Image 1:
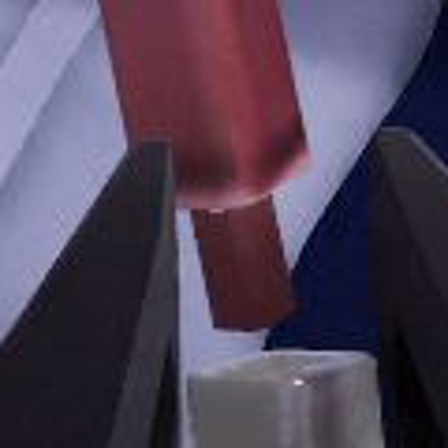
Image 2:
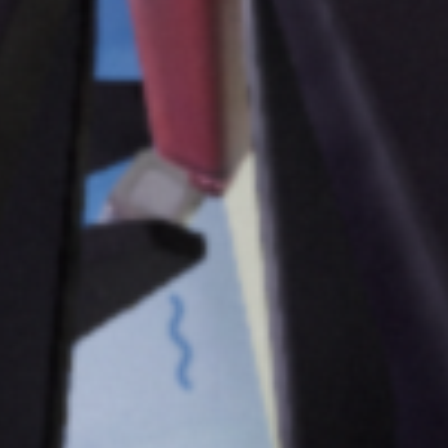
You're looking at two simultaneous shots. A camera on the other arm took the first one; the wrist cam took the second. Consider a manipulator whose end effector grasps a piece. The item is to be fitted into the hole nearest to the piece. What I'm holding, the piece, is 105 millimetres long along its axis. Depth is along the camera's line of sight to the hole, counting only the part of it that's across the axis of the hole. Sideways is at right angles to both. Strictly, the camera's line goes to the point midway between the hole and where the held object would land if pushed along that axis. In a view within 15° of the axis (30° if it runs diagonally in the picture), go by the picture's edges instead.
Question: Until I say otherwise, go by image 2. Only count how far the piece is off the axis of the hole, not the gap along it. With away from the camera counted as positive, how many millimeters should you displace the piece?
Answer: -5.9 mm
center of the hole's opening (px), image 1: (281, 362)
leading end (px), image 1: (254, 315)
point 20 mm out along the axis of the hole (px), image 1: (261, 102)
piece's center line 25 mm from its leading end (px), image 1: (194, 25)
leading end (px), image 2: (212, 175)
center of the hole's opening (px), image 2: (157, 195)
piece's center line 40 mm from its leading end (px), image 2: (197, 21)
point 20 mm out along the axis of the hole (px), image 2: (182, 146)
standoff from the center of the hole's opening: 2.8 mm
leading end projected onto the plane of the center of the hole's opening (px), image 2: (208, 182)
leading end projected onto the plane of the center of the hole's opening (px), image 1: (256, 350)
